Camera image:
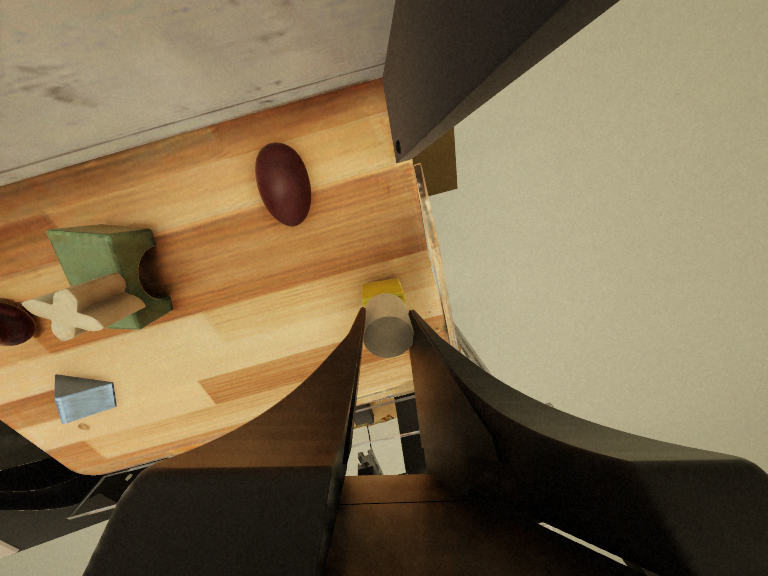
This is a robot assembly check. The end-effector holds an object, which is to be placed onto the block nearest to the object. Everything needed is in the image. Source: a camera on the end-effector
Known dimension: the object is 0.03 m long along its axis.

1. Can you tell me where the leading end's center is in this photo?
[385, 312]
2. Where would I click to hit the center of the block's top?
[385, 314]
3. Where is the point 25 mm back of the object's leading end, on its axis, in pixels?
[387, 333]
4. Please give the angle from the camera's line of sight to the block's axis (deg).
30°
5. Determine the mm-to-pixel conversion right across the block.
1.4
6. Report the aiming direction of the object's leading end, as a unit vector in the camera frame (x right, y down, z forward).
[-0.06, -0.39, 0.92]
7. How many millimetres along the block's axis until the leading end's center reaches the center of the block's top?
2 mm
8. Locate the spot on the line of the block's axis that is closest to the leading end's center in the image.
[386, 316]
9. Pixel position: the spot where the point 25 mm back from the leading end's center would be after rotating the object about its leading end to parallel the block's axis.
[389, 332]
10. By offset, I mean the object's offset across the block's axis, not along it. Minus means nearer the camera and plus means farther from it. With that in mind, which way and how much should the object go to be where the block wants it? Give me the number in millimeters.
+3 mm
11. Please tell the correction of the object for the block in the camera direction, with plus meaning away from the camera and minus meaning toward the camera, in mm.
+3 mm
